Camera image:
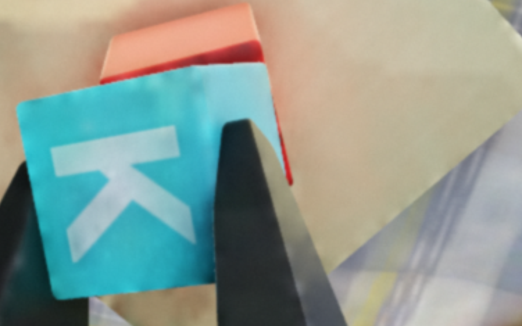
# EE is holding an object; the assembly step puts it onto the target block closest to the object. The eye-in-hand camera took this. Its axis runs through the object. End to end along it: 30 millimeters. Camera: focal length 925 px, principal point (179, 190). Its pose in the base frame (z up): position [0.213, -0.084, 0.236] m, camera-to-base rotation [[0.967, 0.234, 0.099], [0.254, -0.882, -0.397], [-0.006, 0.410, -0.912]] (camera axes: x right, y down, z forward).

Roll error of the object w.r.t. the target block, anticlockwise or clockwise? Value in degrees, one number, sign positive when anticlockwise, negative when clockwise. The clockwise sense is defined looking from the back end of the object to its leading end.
-1
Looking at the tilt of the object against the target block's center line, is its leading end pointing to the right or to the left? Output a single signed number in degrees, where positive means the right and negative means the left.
22
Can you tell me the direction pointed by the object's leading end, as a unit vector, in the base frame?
[0.43, -0.14, -0.89]
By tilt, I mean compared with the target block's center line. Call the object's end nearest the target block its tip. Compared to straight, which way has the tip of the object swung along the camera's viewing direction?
Away from the camera
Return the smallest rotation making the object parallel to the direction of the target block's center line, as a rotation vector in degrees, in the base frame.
[8, 25, 0]
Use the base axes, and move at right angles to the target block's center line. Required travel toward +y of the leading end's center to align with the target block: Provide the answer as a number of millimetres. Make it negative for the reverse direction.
0
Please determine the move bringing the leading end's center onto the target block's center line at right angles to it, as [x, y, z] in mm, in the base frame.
[-0.2, -0.4, 0.0]
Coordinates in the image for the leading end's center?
(201, 163)
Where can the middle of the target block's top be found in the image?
(198, 135)
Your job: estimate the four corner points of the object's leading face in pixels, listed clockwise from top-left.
(109, 93), (267, 60), (298, 238), (140, 257)
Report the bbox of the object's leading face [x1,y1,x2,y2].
[109, 60, 298, 257]
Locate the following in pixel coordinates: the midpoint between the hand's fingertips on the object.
(138, 154)
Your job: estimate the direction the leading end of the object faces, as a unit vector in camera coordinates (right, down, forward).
[0.38, -0.14, 0.91]
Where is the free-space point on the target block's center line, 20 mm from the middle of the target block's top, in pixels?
(199, 180)
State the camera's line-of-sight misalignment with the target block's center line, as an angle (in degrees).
21°
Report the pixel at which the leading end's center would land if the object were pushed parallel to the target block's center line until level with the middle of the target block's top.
(199, 134)
